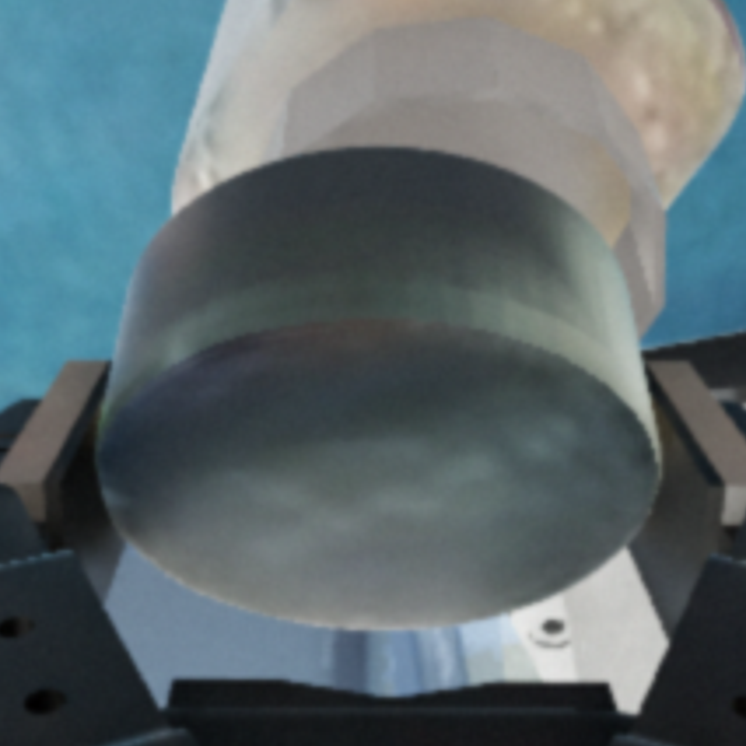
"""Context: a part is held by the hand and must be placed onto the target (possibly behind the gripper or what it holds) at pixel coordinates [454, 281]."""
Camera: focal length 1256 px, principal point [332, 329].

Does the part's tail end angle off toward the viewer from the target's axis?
No

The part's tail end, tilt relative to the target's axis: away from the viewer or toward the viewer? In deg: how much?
Away, 12°

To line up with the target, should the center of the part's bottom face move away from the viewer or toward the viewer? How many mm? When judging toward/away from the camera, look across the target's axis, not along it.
Away, 0.7 mm

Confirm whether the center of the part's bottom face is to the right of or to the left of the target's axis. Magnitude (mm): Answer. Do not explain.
Left, 10.0 mm

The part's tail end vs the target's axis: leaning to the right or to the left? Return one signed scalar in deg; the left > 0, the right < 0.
0

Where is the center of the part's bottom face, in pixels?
[376, 335]

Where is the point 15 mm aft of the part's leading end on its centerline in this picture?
[377, 434]

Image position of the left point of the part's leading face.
[129, 343]

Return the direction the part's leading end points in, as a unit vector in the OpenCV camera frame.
[0.02, -0.76, 0.65]

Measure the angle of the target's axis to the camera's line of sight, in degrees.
35°

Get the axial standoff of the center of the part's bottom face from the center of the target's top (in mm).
11.8 mm

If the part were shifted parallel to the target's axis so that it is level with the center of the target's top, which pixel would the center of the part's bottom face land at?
[377, 279]

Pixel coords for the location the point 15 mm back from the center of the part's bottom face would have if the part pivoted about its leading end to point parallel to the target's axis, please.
[375, 416]
